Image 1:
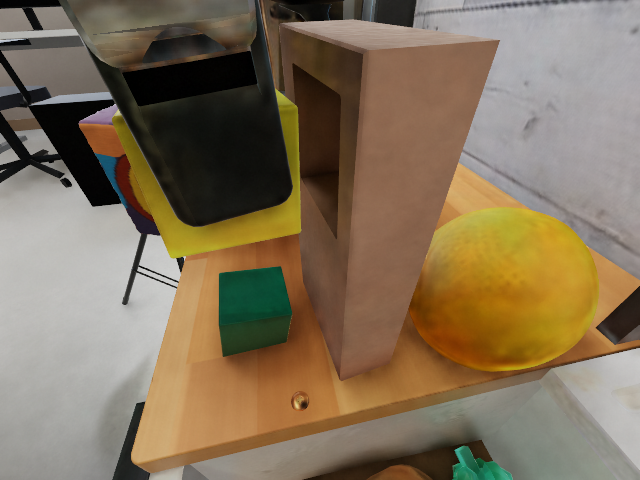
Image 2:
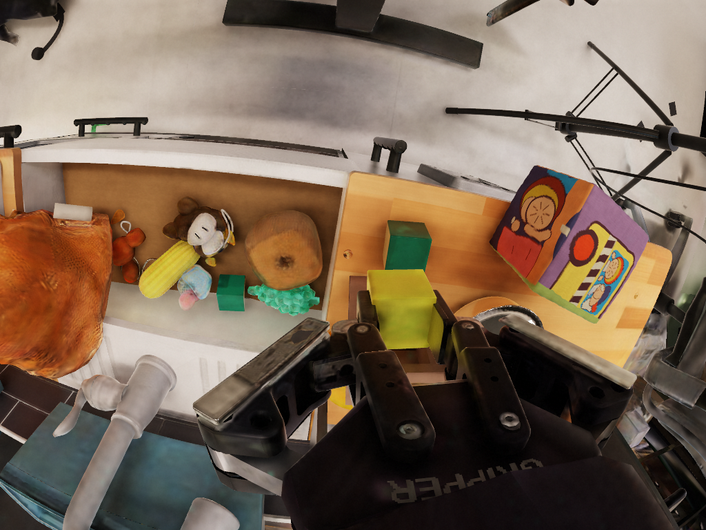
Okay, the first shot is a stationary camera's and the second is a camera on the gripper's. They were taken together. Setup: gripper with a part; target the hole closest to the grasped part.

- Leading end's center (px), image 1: (283, 154)
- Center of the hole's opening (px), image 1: (314, 150)
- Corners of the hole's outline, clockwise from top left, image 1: (292, 62), (341, 95), (337, 240), (300, 177)
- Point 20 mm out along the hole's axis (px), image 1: (235, 163)
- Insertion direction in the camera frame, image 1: [0.95, -0.23, 0.23]
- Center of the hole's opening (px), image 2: (393, 344)
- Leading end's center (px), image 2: (395, 331)
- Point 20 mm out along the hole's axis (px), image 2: (397, 312)
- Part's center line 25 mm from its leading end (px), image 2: (399, 290)
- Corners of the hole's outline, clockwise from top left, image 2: (361, 326), (419, 327), (430, 363), (362, 363)
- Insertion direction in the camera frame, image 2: [-0.04, 0.92, 0.38]
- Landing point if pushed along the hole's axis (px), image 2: (394, 344)
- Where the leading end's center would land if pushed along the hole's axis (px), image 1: (313, 149)
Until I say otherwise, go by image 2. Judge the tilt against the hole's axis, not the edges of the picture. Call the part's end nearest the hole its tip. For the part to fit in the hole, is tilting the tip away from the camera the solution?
No
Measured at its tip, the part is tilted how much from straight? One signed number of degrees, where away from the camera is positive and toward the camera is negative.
+4°
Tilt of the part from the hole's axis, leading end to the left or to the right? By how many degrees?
Right, 1°
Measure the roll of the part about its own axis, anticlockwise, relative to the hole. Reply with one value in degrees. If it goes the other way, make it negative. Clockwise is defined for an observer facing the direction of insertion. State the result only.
2
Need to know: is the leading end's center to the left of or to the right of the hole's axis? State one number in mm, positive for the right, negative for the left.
0.3
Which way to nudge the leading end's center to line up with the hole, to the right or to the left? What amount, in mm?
Left, 0.3 mm
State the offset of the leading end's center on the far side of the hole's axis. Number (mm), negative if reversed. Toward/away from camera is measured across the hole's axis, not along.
-0.1
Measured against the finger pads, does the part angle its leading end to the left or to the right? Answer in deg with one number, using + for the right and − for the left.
0
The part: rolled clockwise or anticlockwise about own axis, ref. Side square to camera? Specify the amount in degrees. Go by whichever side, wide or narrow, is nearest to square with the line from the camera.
Anticlockwise, 11°
